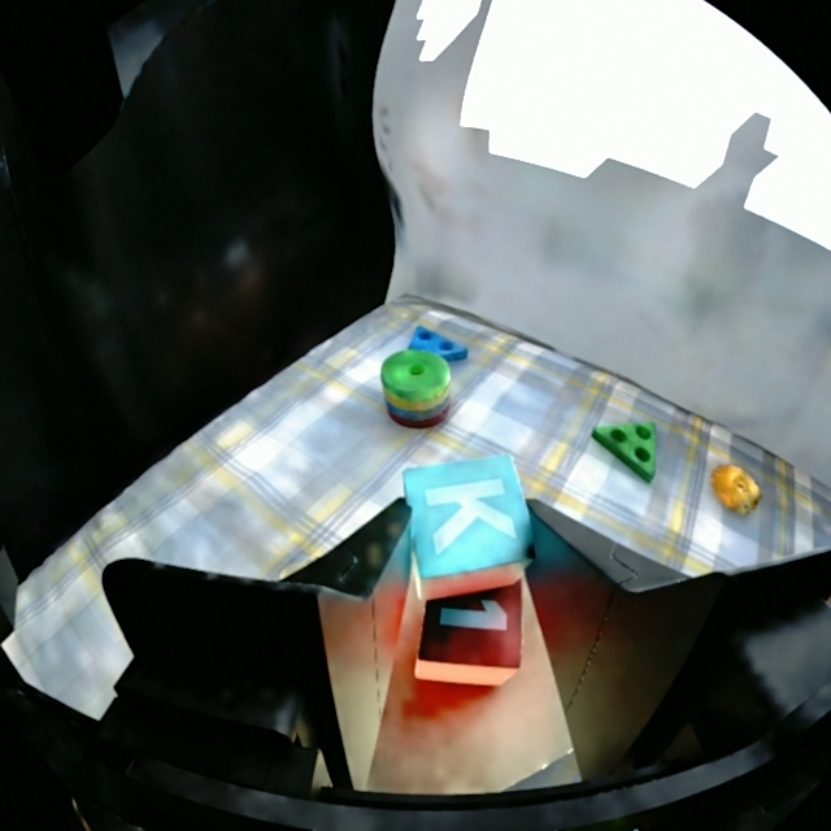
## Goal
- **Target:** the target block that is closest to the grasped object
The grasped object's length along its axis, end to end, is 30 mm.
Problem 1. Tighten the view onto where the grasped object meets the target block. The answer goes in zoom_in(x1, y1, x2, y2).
zoom_in(260, 340, 570, 650)
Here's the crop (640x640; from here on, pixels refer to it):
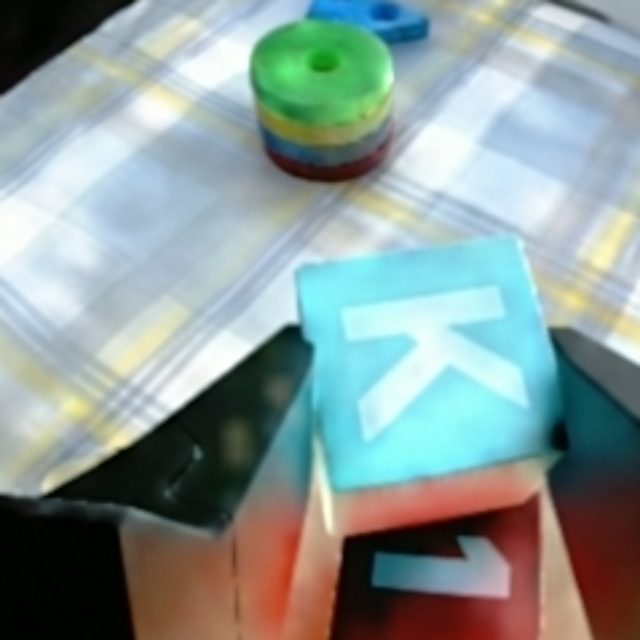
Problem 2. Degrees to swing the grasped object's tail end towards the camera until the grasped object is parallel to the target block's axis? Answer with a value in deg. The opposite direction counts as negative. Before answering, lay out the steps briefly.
If it were straight, the grasped object would be seen about 28° from end-on
It's seen about 18° from end-on
Its tail end leans 28 - 18 = 10° nearer to the camera, so its bottom points further from the camera
=> -10
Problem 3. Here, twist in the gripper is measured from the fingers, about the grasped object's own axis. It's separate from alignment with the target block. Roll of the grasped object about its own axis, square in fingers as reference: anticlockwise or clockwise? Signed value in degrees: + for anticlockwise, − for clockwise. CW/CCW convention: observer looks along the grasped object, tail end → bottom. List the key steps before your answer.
Across its bottom, its midline runs from (313, 443) to (503, 412)
Square in the fingers, that would run from (312, 427) to (505, 428)
So it's rolled about 10° anticlockwise
=> 10
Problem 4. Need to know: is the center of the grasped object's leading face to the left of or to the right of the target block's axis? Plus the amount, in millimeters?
left, 10.4 mm
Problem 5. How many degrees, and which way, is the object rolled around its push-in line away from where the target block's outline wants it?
16° counterclockwise.
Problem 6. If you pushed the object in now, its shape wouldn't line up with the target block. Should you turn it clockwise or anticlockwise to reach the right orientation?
Turn it clockwise.
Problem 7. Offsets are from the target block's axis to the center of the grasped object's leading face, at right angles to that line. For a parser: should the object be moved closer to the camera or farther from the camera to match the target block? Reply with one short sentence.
It should be moved closer to the camera.
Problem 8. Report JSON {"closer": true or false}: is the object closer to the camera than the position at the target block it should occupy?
{"closer": false}
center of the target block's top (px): (441, 573)
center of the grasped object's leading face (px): (410, 428)
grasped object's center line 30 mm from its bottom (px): (432, 354)
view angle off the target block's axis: 20°
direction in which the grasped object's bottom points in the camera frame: [0.00, 0.57, 0.82]
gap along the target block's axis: 4.0 mm
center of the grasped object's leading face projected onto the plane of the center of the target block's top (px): (407, 441)
